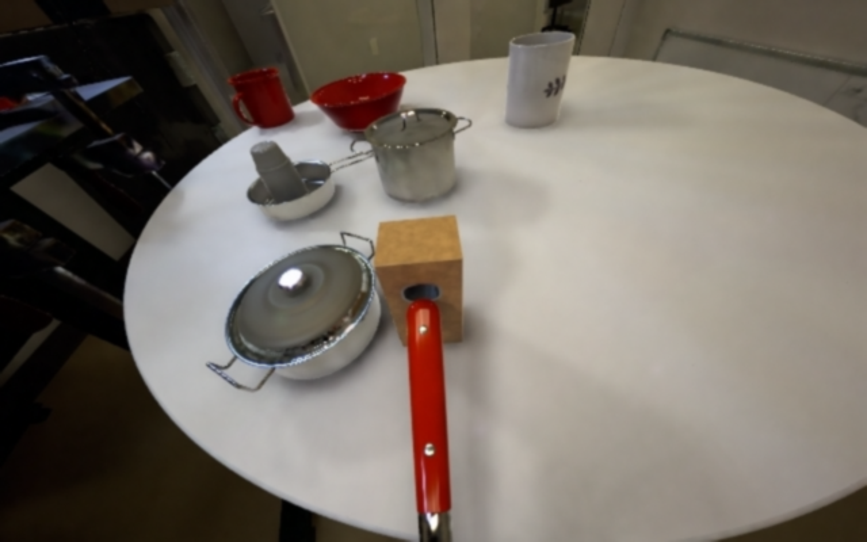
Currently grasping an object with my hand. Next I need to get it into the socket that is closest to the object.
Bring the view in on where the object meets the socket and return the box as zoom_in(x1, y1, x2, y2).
zoom_in(340, 250, 530, 440)
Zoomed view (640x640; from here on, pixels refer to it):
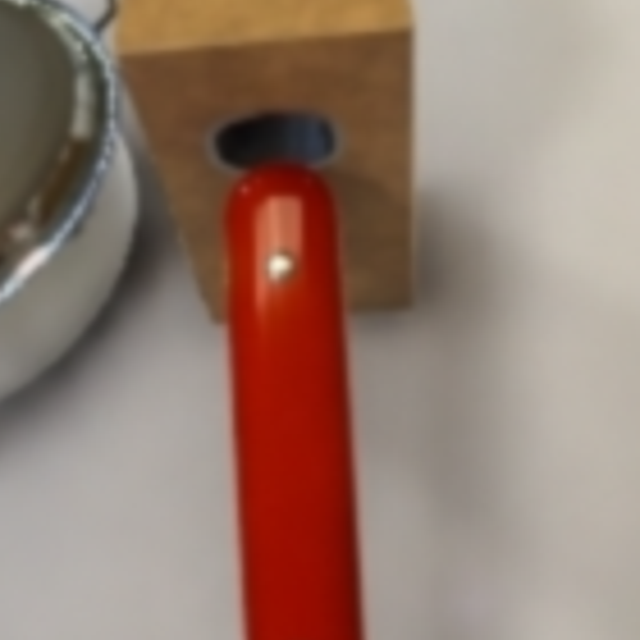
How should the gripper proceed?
Tilt the object's tail end 14° towards the camera, pivoting on its leading end. Move the object 3.7 mm towards the camera. Then push it straight in.
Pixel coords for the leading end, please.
[278, 164]
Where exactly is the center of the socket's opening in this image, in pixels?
[275, 143]
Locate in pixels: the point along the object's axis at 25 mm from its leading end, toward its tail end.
[287, 322]
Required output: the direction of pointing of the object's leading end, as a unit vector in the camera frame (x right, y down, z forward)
[-0.07, -0.88, 0.46]
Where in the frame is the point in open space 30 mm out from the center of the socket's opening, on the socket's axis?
[278, 319]
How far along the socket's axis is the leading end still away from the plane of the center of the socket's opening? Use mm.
1.4 mm
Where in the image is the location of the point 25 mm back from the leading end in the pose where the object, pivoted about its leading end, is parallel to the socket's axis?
[282, 307]
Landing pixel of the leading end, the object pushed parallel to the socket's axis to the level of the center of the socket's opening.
[278, 157]
